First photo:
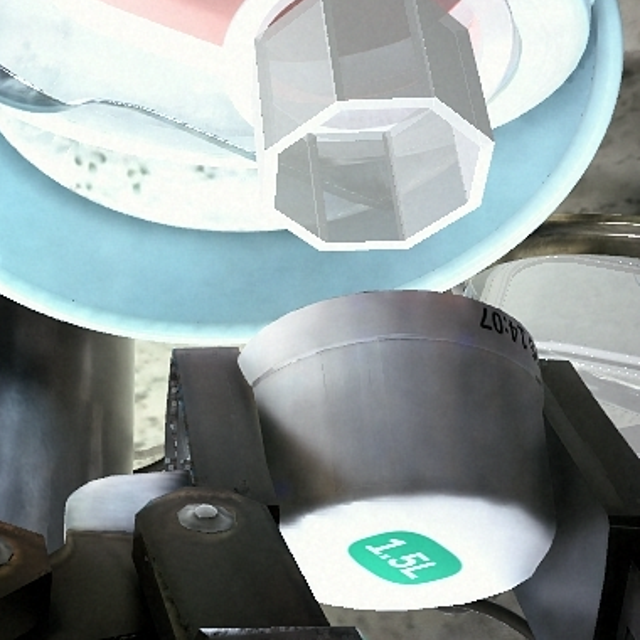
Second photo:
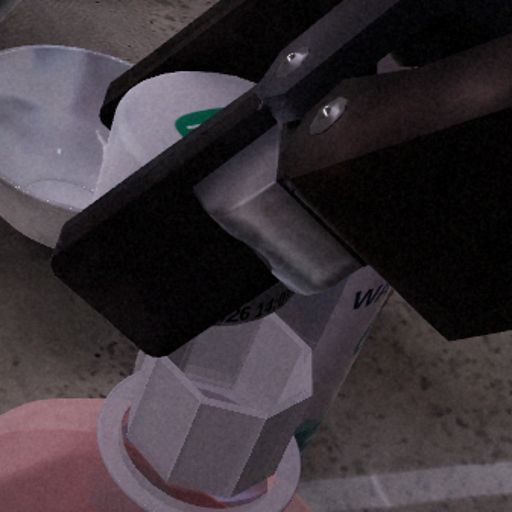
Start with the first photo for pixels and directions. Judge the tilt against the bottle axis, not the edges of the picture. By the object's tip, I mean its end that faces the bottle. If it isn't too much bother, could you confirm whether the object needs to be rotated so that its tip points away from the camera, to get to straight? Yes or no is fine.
Yes
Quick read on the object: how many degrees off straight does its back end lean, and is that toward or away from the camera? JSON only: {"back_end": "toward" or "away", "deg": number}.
{"back_end": "away", "deg": 6}
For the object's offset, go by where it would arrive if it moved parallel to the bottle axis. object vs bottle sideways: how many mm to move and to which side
2.1 mm, right
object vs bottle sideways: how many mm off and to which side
2.1 mm, left
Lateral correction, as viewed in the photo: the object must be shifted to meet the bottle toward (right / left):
Right
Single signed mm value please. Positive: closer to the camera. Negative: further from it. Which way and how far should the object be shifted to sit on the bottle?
11.4
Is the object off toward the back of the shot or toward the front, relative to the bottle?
Toward the back
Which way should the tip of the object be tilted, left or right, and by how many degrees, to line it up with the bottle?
Left, 2 degrees
